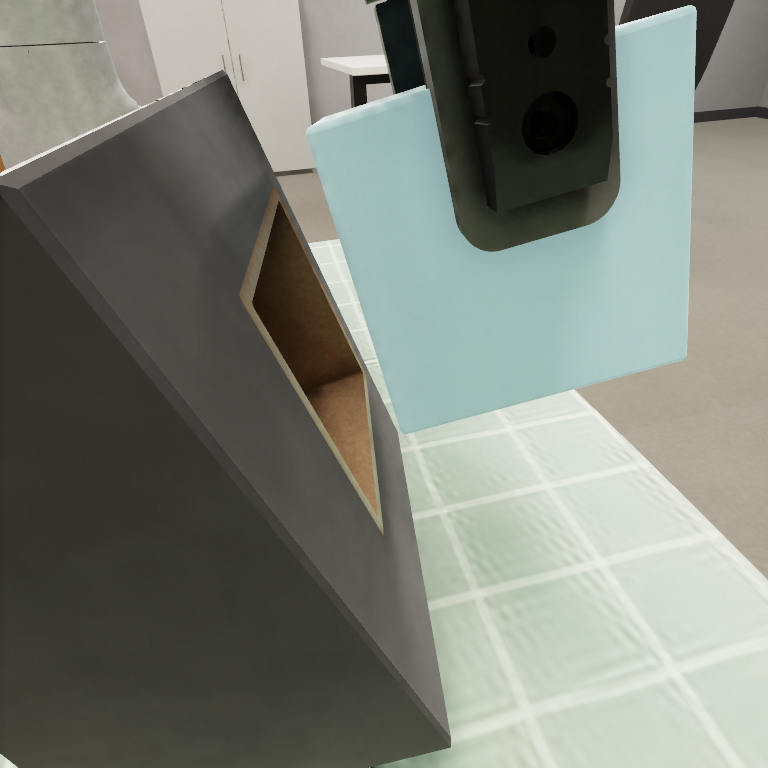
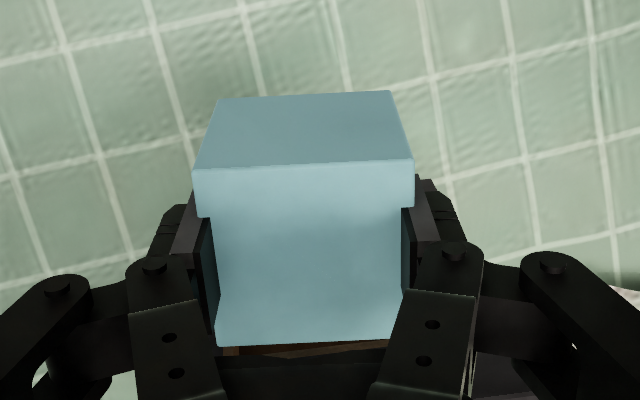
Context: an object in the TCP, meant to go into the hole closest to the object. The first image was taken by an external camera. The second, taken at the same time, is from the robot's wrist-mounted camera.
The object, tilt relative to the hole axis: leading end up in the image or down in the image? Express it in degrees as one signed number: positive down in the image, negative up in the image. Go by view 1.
-4

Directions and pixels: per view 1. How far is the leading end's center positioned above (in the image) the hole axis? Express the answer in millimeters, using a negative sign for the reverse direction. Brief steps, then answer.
Leading end at (357, 262), hole at (325, 349)
Gap along the axis ≈ 13.7 mm
Pushed straight in, it lands at (294, 286)
Its miss has a component of 70.2 px up in the image
Scale that way ≈ 4.85 px/mm
Offset = 70.2 / 4.85 = 14.5 mm
Answer: +14.5

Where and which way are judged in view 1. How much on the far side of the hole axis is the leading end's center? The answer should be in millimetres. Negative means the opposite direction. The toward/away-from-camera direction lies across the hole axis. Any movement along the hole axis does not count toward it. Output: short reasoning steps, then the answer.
View 1: leading end at (357, 262), hole at (325, 349)
View 2: leading end at (313, 287), hole at (312, 289)
Let g be the gap along the axis, d the offset away from view 1's camera, and s the offset downward in view 1
s ≈ -14.5 mm
In view 1 it looks 11.9 mm out along the axis: 0.98 g + 0.21 d + 0.01 s = 11.9
In view 2 it looks 0.5 mm across the axis (right is positive): -0.94 d + 0.34 s = 0.5
Solving: g = 13.5 mm, d = -5.8 mm
Answer: -5.8

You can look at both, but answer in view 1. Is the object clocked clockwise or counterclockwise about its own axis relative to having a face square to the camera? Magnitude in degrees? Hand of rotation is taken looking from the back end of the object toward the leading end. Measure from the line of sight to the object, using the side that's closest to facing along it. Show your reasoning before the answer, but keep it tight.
Across its leading end, its midline runs from (313, 122) to (390, 371)
Square to the camera, that would run from (317, 126) to (392, 382)
So it's rolled about 15° counterclockwise
Answer: Counterclockwise, 15 degrees

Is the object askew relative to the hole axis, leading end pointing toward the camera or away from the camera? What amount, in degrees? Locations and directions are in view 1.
Toward, 3 degrees

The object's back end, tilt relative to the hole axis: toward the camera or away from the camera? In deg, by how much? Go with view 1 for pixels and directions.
Away, 3 degrees

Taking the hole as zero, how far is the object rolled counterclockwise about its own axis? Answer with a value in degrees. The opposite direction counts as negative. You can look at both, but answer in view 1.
-7
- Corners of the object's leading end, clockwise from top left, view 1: (303, 128), (320, 118), (383, 326), (402, 437)
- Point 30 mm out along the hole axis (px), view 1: (457, 301)
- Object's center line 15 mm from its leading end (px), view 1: (430, 240)
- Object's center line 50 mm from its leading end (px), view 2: (303, 127)
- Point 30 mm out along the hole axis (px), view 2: (308, 211)
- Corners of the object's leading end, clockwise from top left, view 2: (235, 246), (391, 238), (412, 339), (216, 348)
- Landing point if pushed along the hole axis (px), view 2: (315, 322)

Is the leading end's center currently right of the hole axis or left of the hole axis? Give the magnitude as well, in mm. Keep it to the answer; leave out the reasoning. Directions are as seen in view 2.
Right, 0.5 mm

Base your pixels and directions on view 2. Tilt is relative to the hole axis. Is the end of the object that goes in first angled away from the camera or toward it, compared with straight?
toward

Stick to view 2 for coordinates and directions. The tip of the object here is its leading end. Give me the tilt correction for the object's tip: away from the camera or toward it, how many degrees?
Away from the camera, 5°
